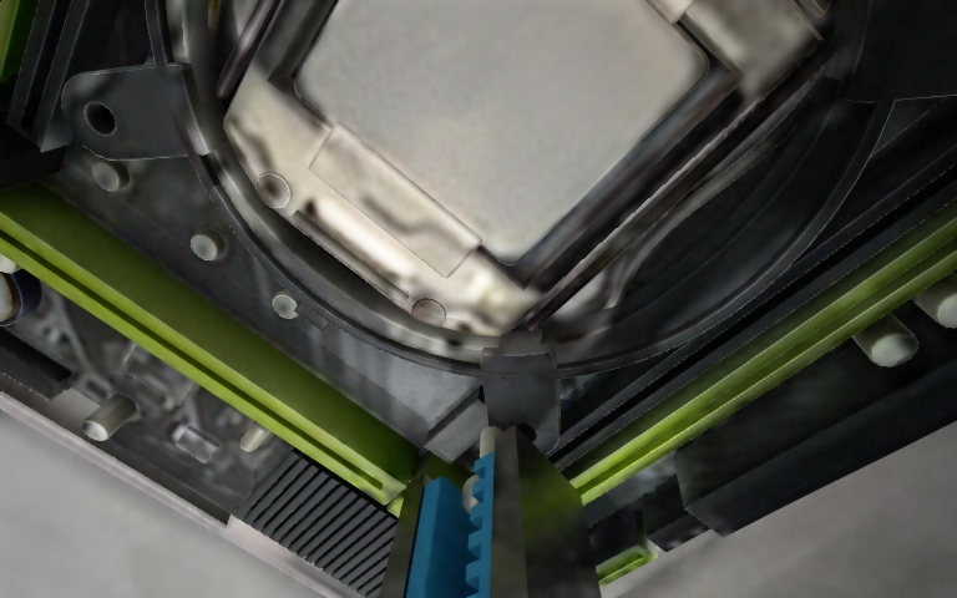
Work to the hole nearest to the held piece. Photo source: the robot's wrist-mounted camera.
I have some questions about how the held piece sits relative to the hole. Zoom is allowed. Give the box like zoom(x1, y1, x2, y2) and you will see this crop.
zoom(440, 370, 570, 500)
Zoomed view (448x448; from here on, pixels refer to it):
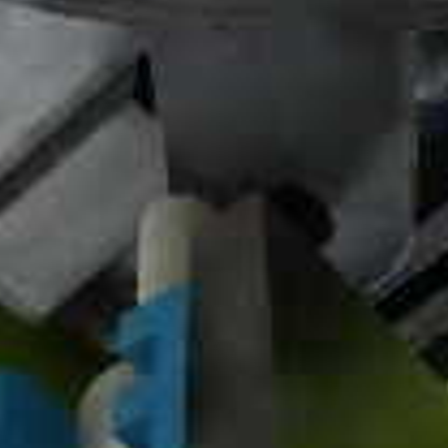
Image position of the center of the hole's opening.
(290, 221)
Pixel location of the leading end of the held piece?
(181, 219)
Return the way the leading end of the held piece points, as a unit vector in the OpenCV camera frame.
[0.04, -0.49, 0.87]
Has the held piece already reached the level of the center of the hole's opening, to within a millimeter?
yes
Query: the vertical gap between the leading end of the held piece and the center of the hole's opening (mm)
0 mm
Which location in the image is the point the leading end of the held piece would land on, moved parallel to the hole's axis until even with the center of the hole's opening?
(183, 212)
